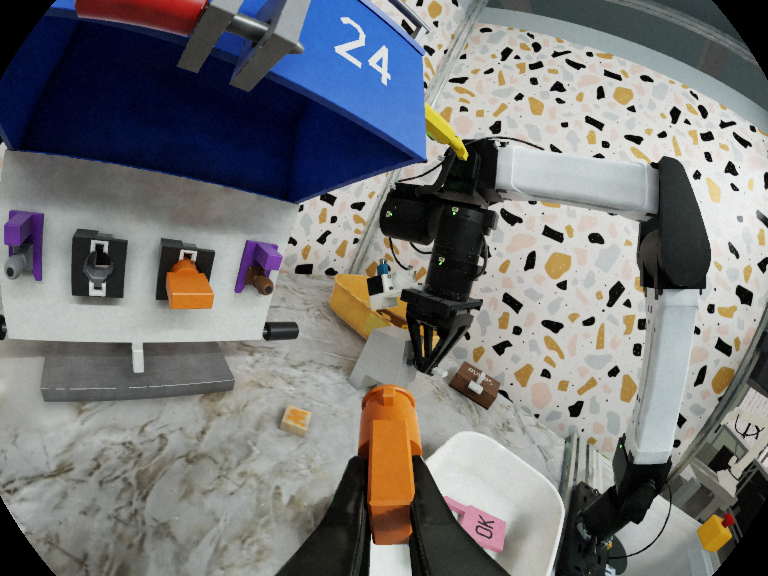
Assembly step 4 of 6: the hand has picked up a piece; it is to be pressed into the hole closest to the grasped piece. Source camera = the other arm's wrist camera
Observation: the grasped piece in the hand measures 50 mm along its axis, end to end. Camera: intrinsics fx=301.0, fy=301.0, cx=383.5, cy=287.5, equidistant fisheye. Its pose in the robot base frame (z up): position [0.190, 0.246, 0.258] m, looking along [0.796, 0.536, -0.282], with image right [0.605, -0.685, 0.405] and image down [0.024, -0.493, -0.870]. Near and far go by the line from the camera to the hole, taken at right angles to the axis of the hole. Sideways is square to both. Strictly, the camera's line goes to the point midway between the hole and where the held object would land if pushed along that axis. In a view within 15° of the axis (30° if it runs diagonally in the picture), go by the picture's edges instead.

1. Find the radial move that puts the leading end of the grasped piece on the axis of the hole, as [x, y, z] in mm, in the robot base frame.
[-4.0, 0.5, 1.5]
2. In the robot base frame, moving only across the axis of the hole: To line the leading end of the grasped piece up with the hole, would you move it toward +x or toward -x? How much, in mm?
Can't tell exactly from this view: probably between 13.0 mm -x and 2.0 mm -x. A closer look or another angle would help.
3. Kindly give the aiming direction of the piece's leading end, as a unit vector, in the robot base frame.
[0.01, 0.97, -0.26]
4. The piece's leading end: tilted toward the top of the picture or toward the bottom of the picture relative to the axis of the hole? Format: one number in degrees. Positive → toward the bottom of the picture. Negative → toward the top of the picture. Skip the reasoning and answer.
-2.6
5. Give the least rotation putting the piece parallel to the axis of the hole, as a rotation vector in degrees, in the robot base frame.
[-3, 0, 0]
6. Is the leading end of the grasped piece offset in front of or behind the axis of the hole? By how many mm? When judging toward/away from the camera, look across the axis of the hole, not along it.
Unclear from this view: somewhere between 5.0 mm in front and 8.0 mm behind. A closer look or another angle would help.
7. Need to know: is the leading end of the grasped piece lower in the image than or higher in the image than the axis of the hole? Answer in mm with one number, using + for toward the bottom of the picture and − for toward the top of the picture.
0.0
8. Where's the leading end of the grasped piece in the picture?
(413, 360)
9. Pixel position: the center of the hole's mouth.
(411, 359)
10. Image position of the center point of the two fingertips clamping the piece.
(425, 369)
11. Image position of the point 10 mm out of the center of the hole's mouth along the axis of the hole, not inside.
(417, 362)
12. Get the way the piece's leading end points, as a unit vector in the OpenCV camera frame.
[-0.76, -0.25, 0.59]
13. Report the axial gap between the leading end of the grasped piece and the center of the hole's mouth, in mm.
1.3 mm
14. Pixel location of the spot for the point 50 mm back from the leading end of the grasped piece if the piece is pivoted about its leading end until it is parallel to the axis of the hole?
(446, 373)
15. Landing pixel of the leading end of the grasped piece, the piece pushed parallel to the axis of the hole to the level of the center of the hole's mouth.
(412, 360)
